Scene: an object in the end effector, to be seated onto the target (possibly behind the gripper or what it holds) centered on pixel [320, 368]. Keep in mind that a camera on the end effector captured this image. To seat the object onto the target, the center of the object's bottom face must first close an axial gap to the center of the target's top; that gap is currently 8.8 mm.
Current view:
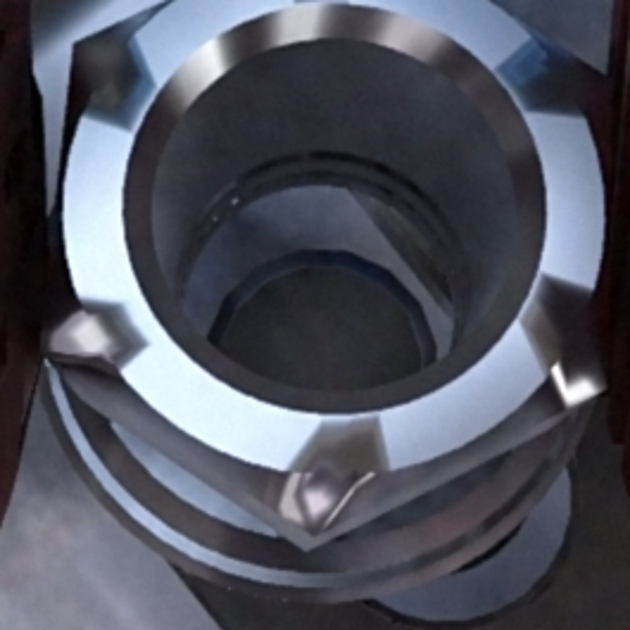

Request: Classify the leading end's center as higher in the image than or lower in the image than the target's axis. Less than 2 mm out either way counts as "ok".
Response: higher

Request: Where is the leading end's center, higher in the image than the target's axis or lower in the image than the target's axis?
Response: higher

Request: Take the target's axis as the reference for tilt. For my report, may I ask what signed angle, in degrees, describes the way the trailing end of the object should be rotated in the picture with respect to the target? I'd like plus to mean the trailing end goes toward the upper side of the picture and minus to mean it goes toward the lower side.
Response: -12°

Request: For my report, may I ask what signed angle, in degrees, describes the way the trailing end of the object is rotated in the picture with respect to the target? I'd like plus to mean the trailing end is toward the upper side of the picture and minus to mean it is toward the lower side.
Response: +12°
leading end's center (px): (318, 316)
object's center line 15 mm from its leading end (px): (327, 256)
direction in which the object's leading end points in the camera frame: [-0.01, 0.26, 0.97]
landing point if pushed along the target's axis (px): (318, 313)
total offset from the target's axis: 3.4 mm
